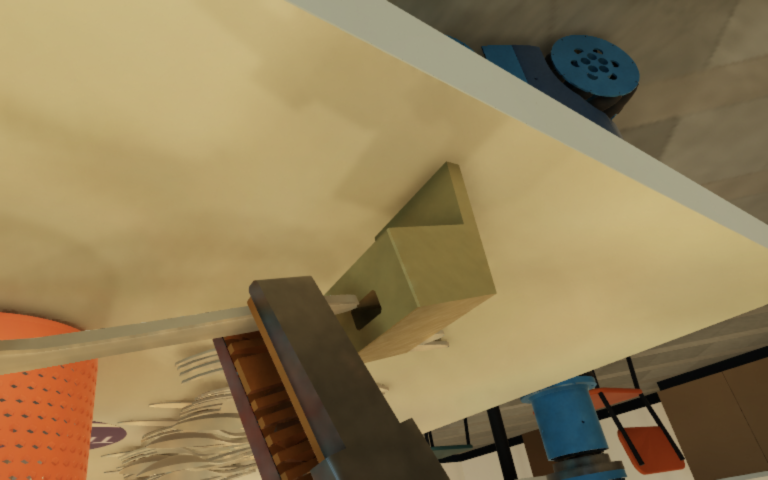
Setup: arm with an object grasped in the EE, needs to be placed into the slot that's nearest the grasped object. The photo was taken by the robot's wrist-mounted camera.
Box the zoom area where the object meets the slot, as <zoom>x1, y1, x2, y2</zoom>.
<zoom>300, 250, 410, 360</zoom>
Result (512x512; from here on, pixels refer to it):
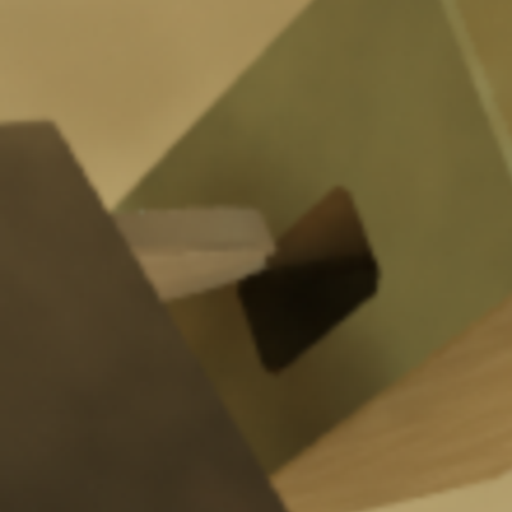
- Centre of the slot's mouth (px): (305, 282)
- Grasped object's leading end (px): (262, 242)
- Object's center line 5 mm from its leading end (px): (202, 252)
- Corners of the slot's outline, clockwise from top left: (233, 279), (344, 177), (385, 285), (268, 382)
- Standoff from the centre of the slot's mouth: 2.2 mm
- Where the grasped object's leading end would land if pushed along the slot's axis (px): (292, 237)
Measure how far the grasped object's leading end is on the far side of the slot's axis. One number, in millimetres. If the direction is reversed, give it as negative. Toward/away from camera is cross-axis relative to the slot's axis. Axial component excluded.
0.7
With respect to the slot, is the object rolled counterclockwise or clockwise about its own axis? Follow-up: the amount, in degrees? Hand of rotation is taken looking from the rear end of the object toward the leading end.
Counterclockwise, 2 degrees
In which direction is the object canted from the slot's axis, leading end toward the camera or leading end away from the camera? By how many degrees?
Away, 12 degrees
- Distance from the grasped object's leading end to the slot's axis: 2.9 mm
